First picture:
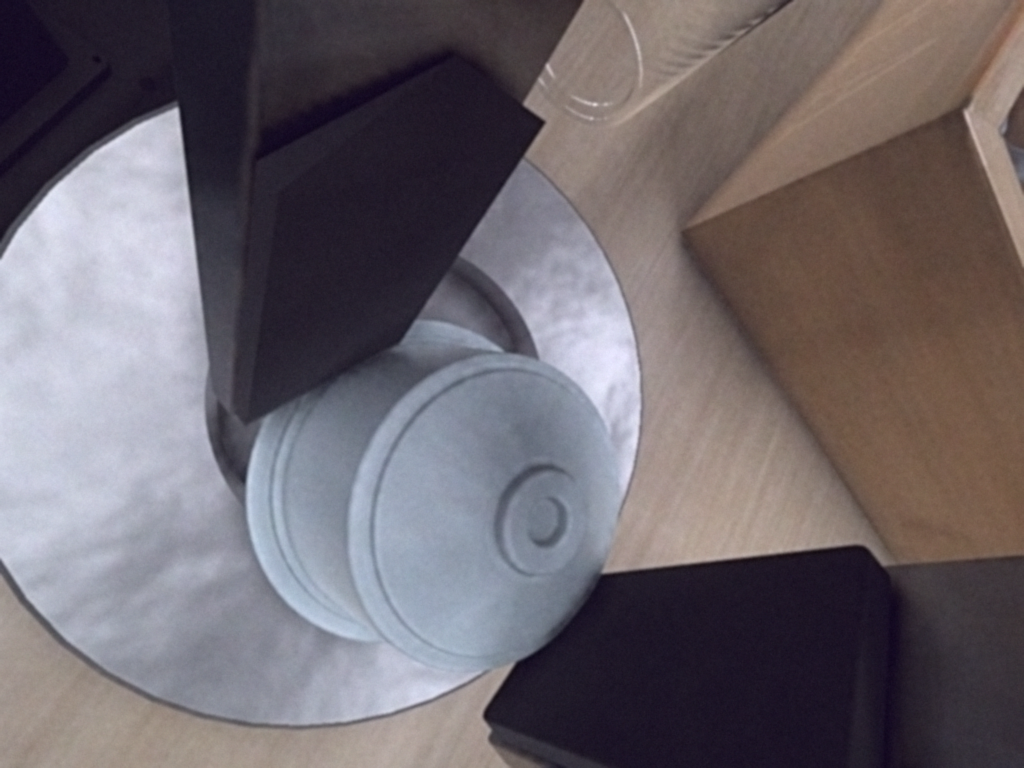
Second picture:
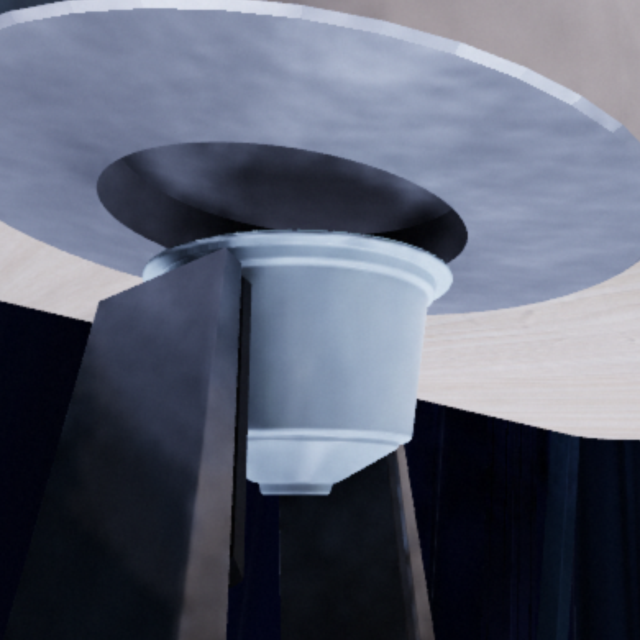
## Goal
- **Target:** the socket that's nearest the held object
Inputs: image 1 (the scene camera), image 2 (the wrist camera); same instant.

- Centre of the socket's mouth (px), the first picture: (401, 398)
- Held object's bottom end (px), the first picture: (425, 474)
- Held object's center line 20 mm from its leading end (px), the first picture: (478, 495)
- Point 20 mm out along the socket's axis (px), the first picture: (428, 400)
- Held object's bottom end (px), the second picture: (297, 276)
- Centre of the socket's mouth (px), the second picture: (281, 227)
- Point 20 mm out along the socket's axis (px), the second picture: (263, 348)
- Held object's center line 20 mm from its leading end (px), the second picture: (296, 390)
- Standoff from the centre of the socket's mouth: 4 mm
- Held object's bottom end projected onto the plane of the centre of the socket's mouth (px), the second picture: (300, 255)
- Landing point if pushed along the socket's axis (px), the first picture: (420, 471)
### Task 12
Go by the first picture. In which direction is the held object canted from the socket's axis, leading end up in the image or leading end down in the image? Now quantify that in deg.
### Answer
Down, 1°
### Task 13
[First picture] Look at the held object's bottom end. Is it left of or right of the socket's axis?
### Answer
Right
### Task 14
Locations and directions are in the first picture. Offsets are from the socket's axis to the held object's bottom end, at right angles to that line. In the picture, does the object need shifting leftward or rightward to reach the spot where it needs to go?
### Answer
It needs shifting leftward.
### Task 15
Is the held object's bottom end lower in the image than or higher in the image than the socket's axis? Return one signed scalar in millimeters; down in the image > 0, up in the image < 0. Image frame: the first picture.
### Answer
+13
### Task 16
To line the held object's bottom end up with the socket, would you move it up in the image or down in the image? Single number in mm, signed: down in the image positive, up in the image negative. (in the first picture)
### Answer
-13
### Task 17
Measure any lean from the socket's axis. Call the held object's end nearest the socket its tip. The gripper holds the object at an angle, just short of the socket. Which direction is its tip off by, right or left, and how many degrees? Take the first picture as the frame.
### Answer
Left, 7 degrees
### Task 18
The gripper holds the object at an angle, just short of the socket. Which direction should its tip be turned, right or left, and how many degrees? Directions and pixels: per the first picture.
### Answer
Right, 7 degrees
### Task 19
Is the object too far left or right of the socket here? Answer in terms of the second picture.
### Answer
right
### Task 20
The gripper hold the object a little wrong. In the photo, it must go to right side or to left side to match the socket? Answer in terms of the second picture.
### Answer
Left side
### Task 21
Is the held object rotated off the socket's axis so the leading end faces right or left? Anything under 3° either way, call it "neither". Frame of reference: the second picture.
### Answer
Left
